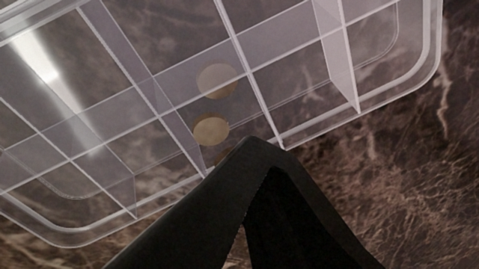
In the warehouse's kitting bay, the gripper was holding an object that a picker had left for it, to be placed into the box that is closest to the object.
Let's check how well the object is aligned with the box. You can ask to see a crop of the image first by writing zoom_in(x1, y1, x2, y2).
zoom_in(130, 40, 340, 250)
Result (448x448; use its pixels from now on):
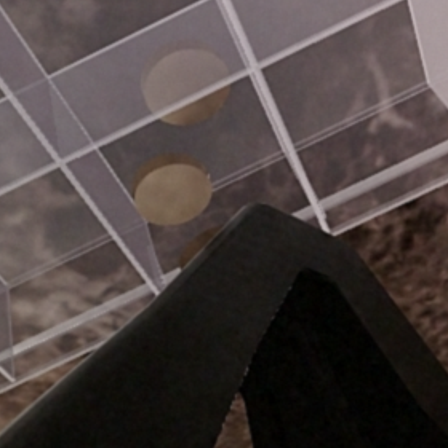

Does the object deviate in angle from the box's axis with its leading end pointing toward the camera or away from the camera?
Toward

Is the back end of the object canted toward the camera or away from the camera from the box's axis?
Away

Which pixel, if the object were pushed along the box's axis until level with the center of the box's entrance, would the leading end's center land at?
(217, 234)

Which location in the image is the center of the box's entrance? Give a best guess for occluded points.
(208, 202)

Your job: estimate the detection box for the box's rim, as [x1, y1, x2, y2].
[65, 72, 325, 306]

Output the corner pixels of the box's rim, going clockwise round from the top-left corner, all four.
(65, 164), (254, 72), (325, 234), (171, 306)

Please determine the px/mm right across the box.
7.8

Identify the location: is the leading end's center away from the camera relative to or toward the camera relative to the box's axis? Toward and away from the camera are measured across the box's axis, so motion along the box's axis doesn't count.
Away

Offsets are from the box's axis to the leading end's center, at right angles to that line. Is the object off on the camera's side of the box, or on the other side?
the other side

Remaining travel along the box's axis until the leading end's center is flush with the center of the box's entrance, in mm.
3 mm

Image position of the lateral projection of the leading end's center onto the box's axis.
(212, 215)

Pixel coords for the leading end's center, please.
(221, 247)

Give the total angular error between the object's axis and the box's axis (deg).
4 degrees
